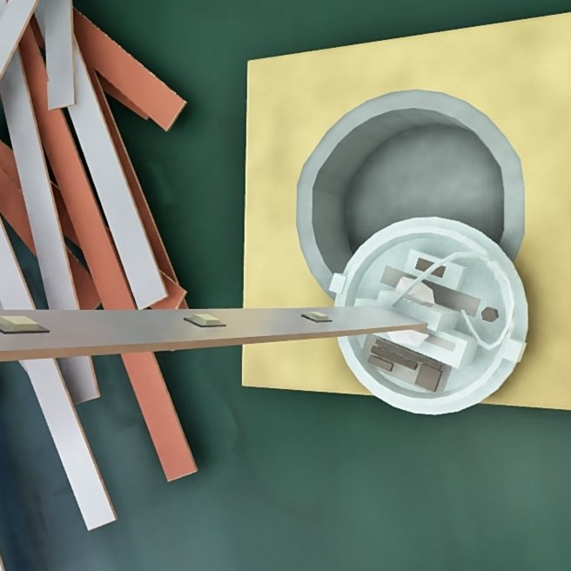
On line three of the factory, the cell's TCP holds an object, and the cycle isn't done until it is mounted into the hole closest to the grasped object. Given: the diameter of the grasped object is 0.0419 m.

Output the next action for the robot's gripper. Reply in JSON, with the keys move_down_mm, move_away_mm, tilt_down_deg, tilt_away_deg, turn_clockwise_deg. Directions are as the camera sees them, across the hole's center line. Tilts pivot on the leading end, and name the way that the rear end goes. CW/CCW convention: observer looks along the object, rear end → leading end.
{"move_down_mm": -22.4, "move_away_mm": 11.1, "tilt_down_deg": -1, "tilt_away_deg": 1, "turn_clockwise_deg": 0}
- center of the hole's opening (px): [402, 207]
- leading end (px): [428, 314]
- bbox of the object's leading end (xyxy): [338, 218, 528, 413]
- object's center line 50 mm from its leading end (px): [335, 319]
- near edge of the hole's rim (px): [505, 221]
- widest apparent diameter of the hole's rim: 202 px
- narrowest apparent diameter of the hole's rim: 190 px
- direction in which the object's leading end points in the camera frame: [0.50, 0.04, 0.86]
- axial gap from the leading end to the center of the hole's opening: 3.1 mm
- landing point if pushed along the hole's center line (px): [433, 314]
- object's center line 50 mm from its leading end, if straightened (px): [331, 314]
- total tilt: 1°
